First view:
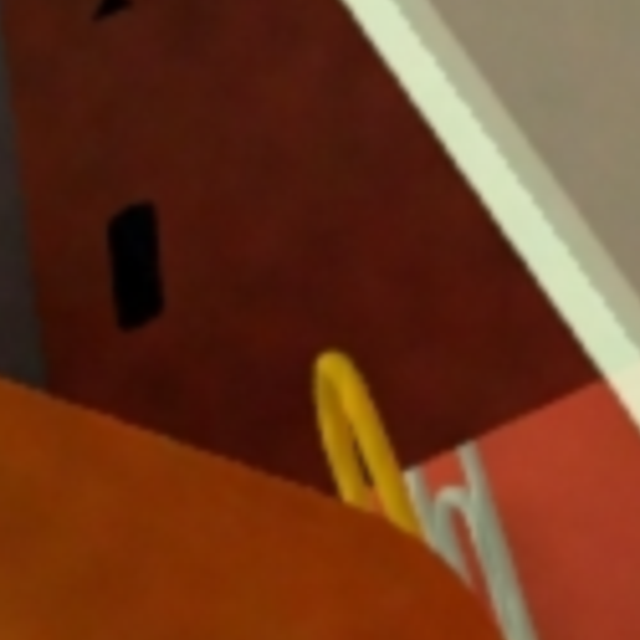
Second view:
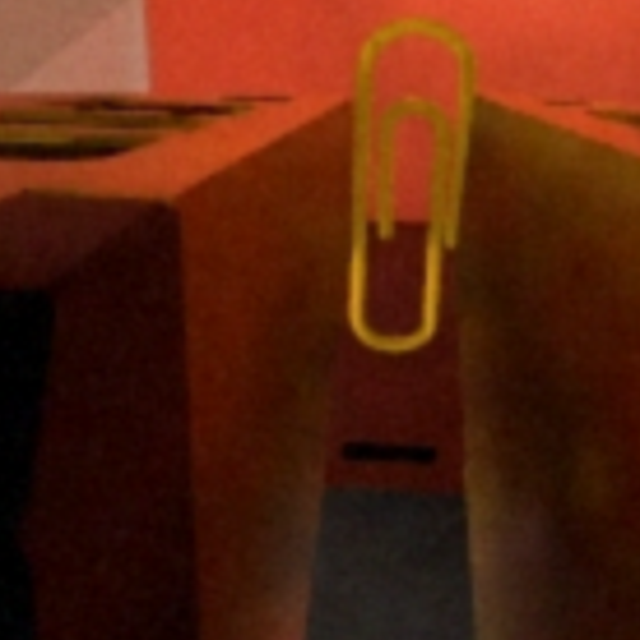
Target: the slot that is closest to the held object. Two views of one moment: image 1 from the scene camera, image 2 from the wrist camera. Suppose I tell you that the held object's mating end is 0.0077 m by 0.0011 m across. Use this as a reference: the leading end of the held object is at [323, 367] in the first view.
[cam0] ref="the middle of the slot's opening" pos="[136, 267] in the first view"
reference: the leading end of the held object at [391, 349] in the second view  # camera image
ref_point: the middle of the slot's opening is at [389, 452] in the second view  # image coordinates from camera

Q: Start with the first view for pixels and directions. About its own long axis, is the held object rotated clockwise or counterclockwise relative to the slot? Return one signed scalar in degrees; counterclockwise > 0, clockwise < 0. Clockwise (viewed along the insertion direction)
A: -1

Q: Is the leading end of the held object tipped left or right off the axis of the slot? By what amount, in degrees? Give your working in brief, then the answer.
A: Leading end at [323, 367]
10 mm back along its center line: [402, 563]
If it were straight, that would be at [441, 546]
The difference has a component of 42.1 px left
At about 24.76 px/mm, that's 42.1 / 24.76 = 1.7 mm
Its tail end leans asin(1.7 / 10) = 10° that way, so its leading end points right
Answer: right, 10°
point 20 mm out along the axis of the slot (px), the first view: [363, 623]
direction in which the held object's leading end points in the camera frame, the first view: [-0.33, -0.79, 0.52]
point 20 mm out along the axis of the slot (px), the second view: [394, 269]
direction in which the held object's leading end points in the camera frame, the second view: [-0.02, 0.80, 0.60]
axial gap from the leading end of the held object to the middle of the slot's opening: 8.4 mm
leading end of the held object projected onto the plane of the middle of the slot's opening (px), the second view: [389, 420]
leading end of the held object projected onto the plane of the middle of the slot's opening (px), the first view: [229, 224]
